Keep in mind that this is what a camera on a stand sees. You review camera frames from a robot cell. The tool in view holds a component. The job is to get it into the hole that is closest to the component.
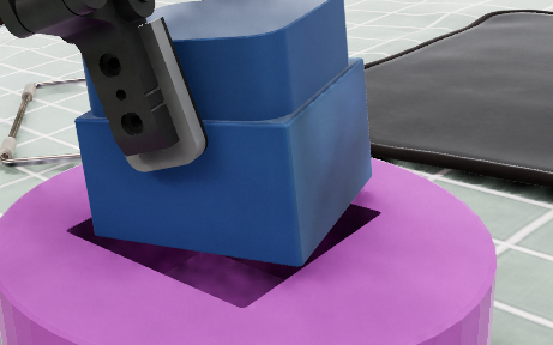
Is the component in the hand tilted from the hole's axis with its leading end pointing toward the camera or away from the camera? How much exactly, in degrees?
2 degrees toward
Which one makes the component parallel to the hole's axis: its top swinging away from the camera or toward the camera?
Toward
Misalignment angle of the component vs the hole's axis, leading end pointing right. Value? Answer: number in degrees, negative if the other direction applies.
4
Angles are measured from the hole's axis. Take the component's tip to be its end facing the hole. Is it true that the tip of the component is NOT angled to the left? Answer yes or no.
yes
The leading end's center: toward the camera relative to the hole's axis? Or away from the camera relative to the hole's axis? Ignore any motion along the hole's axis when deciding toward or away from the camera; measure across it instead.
Away
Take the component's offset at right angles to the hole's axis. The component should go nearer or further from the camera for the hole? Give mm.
Nearer, 5 mm.
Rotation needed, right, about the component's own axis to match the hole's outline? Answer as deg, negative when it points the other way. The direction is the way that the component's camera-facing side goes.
-13
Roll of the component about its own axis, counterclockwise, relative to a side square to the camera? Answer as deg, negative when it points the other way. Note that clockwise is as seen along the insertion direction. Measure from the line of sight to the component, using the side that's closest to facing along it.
-26
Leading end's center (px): (234, 205)
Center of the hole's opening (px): (217, 221)
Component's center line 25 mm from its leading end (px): (224, 129)
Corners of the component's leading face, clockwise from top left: (93, 236), (187, 162), (373, 175), (301, 268)
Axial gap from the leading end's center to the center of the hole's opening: 3 mm
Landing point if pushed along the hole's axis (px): (234, 214)
